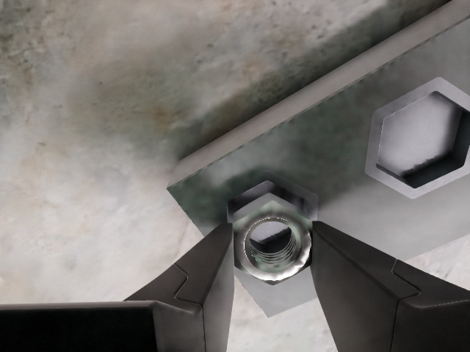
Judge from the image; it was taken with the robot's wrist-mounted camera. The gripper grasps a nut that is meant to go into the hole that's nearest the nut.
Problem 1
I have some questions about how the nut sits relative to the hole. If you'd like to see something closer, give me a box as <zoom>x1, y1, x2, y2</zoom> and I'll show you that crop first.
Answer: <zoom>170, 150, 340, 320</zoom>
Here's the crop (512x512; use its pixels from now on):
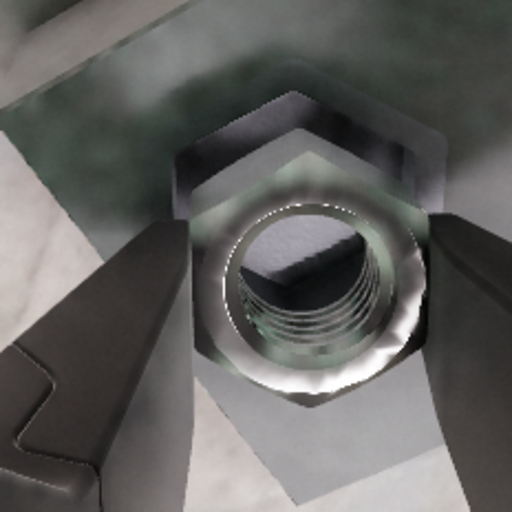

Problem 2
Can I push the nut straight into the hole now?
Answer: Not yet. Swing the nut's tail end 3 degrees to the left and 15 degrees further from the camera, pivoting on its leading end. Then guide it straight in.

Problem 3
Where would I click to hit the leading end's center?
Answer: (298, 244)

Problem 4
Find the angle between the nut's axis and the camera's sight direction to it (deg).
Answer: 20

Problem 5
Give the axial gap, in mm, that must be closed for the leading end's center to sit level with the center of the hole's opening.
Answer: 6 mm

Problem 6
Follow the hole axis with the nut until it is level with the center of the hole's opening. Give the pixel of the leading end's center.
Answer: (295, 216)
